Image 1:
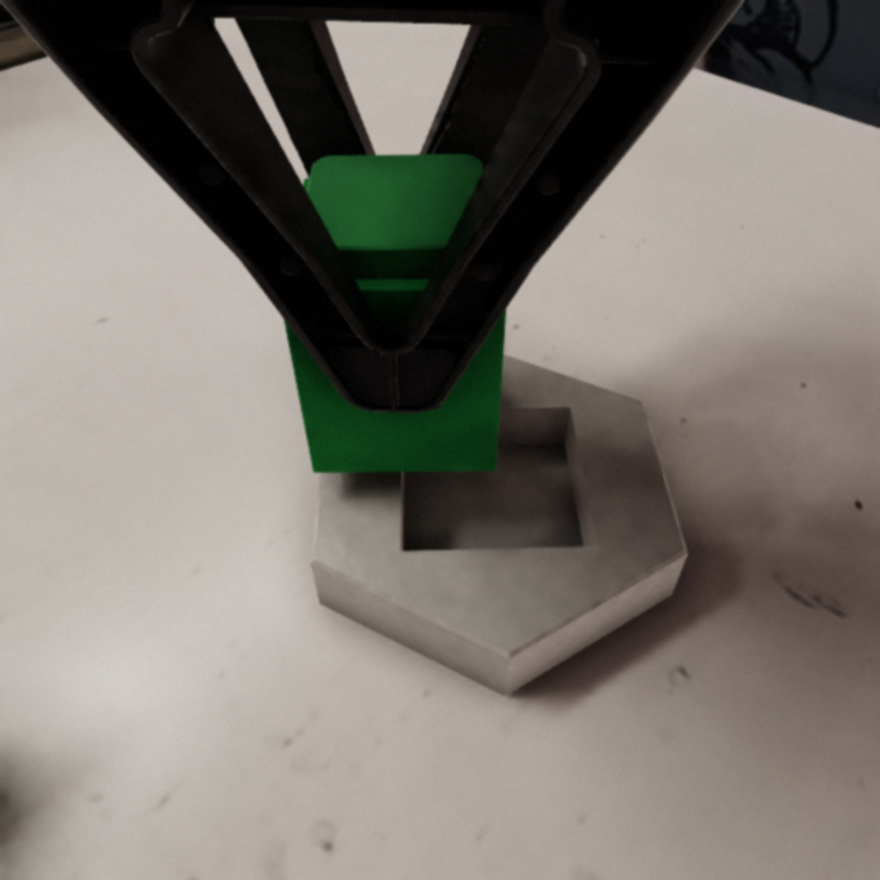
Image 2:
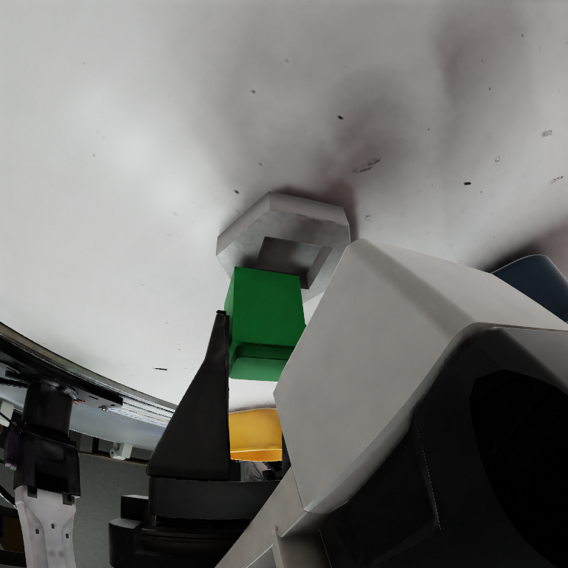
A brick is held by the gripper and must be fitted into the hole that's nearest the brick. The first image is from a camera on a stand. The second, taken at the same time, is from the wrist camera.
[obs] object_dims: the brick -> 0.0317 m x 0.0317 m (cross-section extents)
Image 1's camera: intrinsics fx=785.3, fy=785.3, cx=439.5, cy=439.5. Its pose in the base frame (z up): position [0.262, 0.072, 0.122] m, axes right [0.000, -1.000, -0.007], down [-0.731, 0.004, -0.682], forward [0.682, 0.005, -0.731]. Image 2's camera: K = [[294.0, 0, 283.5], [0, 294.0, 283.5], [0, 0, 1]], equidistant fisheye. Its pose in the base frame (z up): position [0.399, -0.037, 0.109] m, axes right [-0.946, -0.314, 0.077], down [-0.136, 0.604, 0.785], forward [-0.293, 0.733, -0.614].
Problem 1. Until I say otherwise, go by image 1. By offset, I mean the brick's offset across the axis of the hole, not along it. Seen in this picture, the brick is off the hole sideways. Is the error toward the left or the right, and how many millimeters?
Toward the left, 16 mm

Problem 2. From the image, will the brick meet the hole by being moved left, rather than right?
No

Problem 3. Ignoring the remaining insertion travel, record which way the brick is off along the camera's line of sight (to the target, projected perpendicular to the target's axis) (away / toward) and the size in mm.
Away, 11 mm

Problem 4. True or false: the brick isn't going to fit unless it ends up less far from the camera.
True
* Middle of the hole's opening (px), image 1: (492,473)
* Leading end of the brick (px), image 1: (406,408)
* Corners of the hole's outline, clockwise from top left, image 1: (401,411), (570,407), (598,545), (400,551)
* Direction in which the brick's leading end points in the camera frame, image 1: [0.01, 0.69, 0.73]
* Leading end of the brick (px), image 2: (259,290)
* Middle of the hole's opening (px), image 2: (289,265)
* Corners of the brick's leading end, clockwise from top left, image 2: (234,265), (299,276), (279,310), (224,303)
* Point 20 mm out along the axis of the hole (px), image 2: (293,298)
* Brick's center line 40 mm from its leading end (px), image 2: (261,363)
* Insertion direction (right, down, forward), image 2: [-0.08, -0.79, 0.61]
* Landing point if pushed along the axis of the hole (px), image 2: (259,282)
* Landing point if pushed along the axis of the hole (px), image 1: (407,429)

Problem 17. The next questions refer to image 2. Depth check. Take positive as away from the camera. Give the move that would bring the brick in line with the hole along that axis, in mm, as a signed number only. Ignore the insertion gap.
-11

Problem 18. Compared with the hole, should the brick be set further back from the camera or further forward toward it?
Further forward

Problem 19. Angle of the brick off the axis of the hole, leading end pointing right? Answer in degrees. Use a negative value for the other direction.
0
